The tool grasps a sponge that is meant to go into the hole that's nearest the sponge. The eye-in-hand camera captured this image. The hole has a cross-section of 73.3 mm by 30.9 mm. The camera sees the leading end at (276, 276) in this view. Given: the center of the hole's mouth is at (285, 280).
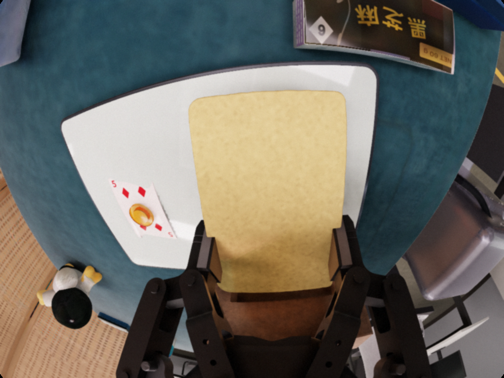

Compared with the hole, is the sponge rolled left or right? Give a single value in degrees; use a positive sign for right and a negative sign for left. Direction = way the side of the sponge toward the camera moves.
-1

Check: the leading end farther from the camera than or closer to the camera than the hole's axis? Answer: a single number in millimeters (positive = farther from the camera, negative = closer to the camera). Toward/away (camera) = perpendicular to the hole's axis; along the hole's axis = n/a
0.0

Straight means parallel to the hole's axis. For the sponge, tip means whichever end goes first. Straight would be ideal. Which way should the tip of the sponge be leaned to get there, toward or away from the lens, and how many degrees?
Away from the lens, 12°

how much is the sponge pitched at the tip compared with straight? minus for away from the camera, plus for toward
+12°

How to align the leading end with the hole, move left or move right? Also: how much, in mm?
right, 5.8 mm

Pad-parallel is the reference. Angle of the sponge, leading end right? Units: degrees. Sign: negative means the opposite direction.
0

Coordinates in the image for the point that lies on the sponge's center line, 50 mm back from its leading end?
(274, 210)

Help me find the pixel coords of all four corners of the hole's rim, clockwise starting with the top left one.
(233, 265), (332, 257), (342, 292), (230, 302)

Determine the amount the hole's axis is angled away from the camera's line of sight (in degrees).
31°

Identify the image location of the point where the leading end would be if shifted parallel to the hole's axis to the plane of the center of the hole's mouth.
(276, 280)
